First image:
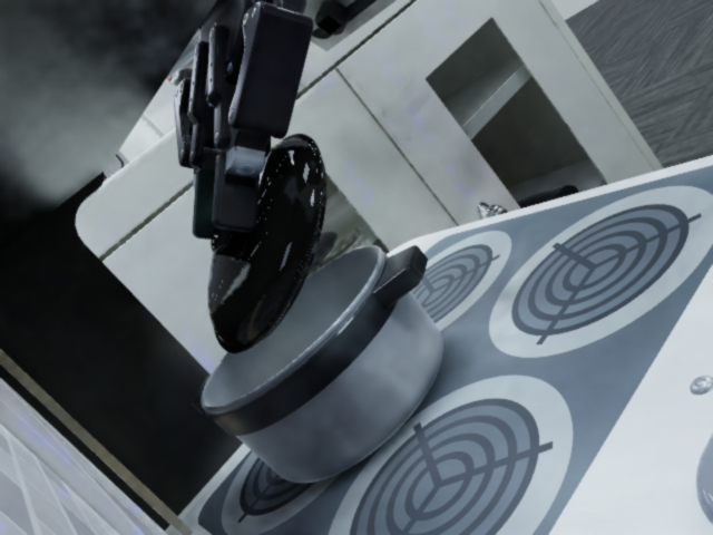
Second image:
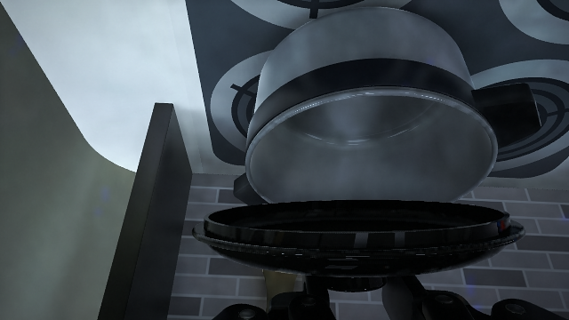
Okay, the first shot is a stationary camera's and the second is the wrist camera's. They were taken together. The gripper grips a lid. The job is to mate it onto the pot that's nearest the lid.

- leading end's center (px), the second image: [348, 210]
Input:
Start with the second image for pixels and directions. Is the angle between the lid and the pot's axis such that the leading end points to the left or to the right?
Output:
right
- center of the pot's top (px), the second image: [365, 174]
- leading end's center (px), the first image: [270, 244]
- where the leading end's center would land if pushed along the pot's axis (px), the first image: [310, 289]
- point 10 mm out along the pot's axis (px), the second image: [367, 192]
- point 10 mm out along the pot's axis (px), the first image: [276, 307]
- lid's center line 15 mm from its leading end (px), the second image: [349, 248]
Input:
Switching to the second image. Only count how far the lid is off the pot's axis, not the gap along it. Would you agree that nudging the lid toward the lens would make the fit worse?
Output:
Yes
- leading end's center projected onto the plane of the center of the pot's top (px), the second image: [343, 142]
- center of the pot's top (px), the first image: [289, 321]
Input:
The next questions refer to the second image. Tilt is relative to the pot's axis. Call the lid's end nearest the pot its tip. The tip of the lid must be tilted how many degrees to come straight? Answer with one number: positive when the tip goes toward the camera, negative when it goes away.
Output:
-32°
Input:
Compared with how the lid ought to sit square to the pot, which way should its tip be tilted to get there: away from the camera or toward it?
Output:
Away from the camera
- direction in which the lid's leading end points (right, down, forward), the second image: [-0.03, -1.00, 0.02]
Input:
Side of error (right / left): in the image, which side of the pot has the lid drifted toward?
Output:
Left
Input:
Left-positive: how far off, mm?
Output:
9.0 mm
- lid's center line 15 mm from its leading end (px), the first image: [245, 235]
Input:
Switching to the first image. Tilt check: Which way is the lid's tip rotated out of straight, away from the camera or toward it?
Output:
The tip is rotated 16° away from the camera.
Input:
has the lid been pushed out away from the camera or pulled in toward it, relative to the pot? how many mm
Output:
pushed out away from the camera, 23.7 mm
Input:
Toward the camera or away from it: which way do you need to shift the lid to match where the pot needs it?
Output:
Toward
